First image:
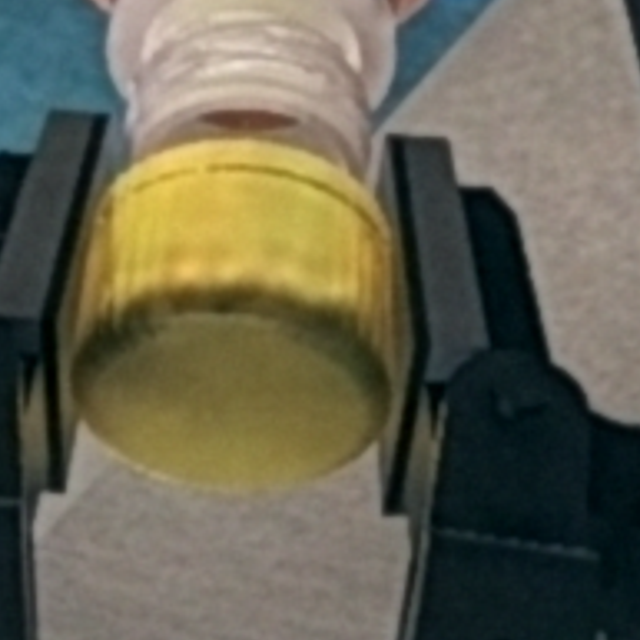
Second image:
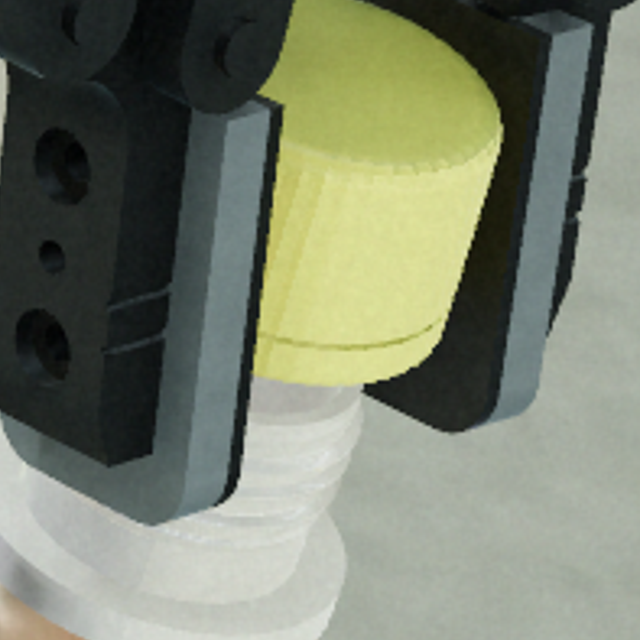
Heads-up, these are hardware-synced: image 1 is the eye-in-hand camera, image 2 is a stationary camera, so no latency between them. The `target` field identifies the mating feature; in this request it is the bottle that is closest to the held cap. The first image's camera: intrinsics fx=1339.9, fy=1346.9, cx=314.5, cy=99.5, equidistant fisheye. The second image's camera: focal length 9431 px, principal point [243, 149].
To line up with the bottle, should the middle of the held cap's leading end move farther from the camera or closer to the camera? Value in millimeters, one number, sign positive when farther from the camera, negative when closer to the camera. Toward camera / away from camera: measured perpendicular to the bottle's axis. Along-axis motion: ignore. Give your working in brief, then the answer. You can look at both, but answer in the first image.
The first image: leading end at [240, 243], bottle at [245, 181]
The second image: leading end at [263, 286], bottle at [225, 337]
Let g be the gap along the axis, d the offset away from the first image's camera, and s the offset to the right in the first image
s ≈ -0.2 mm
In the first image it looks 6.4 mm out along the axis: 0.75 g + 0.67 d = 6.4
In the second image it looks 5.1 mm out along the axis: 0.86 g - 0.29 d + 0.42 s = 5.1
Solving: g = 6.7 mm, d = 2.0 mm
Answer: -2.0

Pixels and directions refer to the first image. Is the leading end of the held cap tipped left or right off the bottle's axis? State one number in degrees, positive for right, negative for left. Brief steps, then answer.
Leading end at [240, 243]
20 mm back along its center line: [230, 402]
If it were straight, that would be at [233, 408]
The difference has a component of 3.2 px left
At about 10.66 px/mm, that's 3.2 / 10.66 = 0.3 mm
Its rear end leans asin(0.3 / 20) = 1° that way, so its leading end points right
Answer: 1

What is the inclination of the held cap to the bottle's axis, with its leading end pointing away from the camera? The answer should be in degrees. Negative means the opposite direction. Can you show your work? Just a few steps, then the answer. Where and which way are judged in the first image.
If it were straight, the held cap would be seen about 51° from end-on
It's seen about 49° from end-on
Its rear end leans 51 - 49 = 2° closer to the camera, so its leading end points farther from the camera
Answer: 2
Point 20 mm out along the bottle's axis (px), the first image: [239, 337]
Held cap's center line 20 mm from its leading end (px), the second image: [325, 85]
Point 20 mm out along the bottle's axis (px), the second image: [296, 143]
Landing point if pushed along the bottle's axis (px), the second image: [239, 351]
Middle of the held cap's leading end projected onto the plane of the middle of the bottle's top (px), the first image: [243, 193]

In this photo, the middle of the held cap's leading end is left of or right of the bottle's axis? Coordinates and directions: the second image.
Right

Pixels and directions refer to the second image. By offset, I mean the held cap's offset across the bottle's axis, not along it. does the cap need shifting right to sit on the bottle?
no

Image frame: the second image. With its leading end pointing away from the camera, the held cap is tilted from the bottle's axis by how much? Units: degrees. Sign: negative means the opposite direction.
-1
